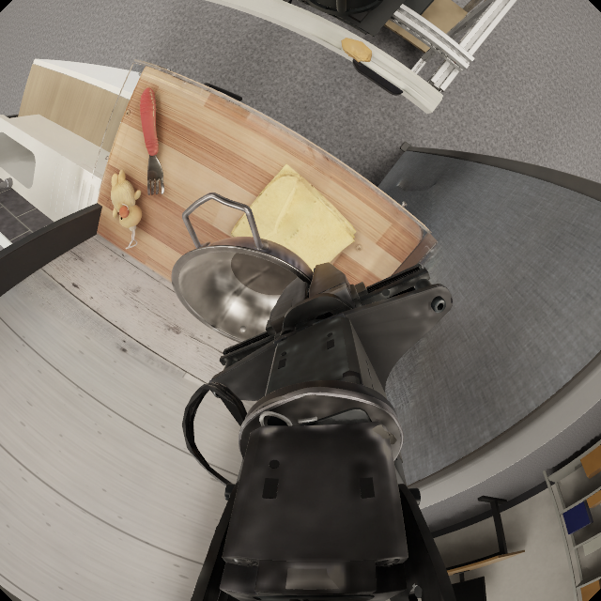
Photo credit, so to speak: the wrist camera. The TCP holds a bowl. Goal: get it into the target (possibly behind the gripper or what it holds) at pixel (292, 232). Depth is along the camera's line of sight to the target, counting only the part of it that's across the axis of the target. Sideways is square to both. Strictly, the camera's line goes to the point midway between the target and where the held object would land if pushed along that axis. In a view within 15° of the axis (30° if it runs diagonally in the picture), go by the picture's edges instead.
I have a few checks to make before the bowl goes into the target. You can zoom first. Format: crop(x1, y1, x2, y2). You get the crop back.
crop(180, 60, 480, 360)
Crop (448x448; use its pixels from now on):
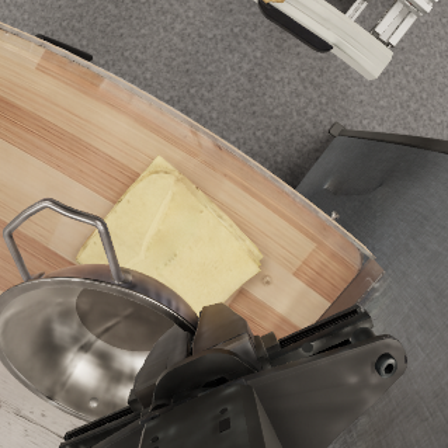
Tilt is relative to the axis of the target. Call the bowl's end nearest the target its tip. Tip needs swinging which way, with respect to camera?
Away from the camera.
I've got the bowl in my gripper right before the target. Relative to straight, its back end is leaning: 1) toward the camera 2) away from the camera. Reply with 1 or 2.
2
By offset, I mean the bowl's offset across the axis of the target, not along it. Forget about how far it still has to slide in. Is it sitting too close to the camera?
Yes
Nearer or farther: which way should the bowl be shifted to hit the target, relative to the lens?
Farther
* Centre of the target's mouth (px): (168,258)
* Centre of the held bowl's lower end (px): (124,316)
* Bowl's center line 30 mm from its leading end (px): (103,371)
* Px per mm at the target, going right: 1.3
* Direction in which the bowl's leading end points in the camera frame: [0.20, -0.78, 0.59]
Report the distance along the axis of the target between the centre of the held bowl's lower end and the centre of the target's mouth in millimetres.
Can't tell exactly at this size: probably 117 to 151 mm. A closer look would settle it.
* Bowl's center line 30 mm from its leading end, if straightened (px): (105,350)
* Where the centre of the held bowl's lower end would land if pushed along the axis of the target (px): (169,234)
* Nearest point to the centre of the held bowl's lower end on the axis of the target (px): (123,353)
